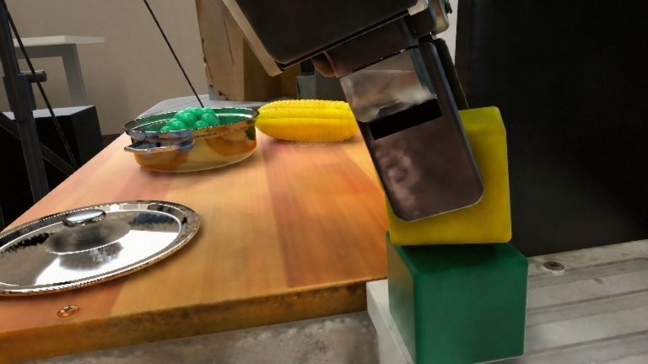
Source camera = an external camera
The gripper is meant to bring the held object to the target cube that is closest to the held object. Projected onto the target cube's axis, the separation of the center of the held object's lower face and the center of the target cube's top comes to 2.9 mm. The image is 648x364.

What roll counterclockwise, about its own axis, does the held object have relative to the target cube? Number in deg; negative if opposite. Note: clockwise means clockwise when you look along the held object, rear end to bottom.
-24

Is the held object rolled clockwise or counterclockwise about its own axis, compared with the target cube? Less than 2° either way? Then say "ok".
Clockwise

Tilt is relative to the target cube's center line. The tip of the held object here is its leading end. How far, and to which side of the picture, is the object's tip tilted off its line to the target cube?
6° to the right

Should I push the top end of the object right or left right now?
Right

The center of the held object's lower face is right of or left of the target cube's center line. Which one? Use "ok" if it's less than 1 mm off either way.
ok

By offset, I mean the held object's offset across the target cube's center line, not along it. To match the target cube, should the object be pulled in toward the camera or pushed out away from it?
Pulled in

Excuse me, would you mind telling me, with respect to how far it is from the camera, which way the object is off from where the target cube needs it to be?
Too far from the camera
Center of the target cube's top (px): (451, 240)
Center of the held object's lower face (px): (451, 223)
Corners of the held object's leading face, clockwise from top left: (404, 207), (505, 202), (512, 244), (389, 247)
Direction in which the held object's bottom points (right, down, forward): [0.17, 0.95, 0.27]
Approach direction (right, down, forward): [0.06, 0.95, 0.30]
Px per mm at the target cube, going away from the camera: 1.5
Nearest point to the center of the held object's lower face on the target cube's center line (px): (451, 230)
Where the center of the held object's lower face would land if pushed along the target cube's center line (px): (450, 233)
